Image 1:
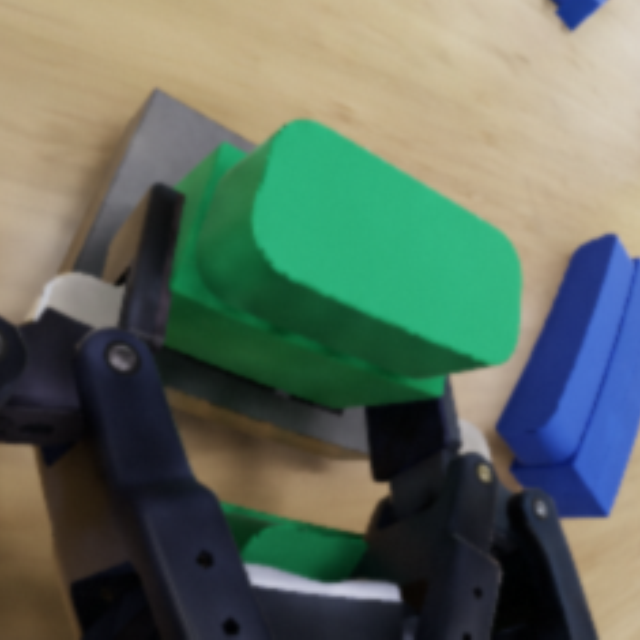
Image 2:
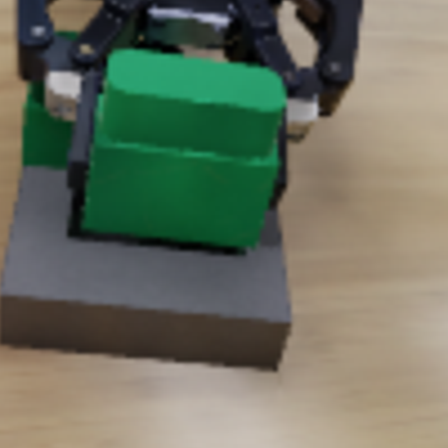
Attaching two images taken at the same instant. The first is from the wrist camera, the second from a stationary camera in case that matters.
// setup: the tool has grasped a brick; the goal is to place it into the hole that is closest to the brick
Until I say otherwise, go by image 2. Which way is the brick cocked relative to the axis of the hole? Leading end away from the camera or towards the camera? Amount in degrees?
0 degrees
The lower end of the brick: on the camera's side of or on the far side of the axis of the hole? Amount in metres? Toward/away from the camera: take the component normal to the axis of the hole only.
Far side, 0.0011 m
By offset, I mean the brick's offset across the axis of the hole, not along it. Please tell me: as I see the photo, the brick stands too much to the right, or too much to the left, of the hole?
Too much to the right
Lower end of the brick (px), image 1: [248, 312]
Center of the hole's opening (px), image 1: [256, 318]
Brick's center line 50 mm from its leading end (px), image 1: [382, 262]
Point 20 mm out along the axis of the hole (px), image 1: [301, 304]
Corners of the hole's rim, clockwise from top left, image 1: [164, 206], [366, 305], [342, 416], [117, 328]
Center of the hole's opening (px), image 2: [157, 218]
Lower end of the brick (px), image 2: [170, 211]
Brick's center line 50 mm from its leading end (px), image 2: [192, 98]
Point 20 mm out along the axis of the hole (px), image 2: [164, 175]
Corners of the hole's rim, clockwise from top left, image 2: [73, 182], [241, 200], [246, 257], [66, 238]
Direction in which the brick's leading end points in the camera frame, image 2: [-0.17, 0.68, 0.71]
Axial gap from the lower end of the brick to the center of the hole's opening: 0.0032 m
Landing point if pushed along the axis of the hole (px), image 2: [168, 218]
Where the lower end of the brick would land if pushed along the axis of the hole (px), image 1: [241, 314]
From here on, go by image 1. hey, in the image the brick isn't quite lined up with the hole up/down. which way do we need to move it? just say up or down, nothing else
down
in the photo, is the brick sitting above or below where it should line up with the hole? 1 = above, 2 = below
1
